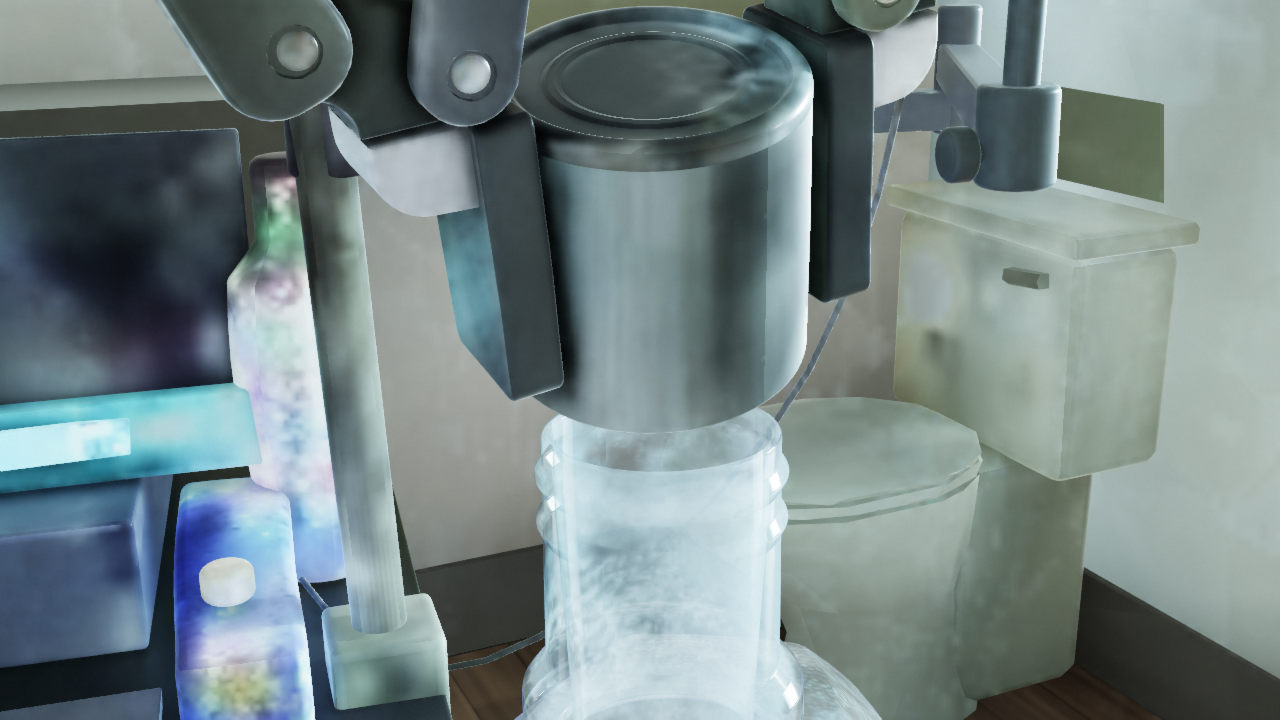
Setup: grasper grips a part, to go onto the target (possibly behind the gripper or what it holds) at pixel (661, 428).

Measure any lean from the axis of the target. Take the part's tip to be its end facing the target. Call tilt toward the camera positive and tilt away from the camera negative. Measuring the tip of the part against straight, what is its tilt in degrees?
-20°
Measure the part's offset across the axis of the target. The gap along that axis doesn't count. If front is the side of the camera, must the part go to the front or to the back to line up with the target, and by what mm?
To the front, 2.5 mm.
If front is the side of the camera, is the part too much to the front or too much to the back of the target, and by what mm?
Too much to the back, 2.5 mm.
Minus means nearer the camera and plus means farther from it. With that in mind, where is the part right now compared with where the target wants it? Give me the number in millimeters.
+2.5 mm
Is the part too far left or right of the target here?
left
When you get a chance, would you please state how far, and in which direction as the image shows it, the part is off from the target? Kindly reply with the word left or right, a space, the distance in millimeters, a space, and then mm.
left 0.9 mm
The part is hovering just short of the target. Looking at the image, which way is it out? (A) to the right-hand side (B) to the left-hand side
B
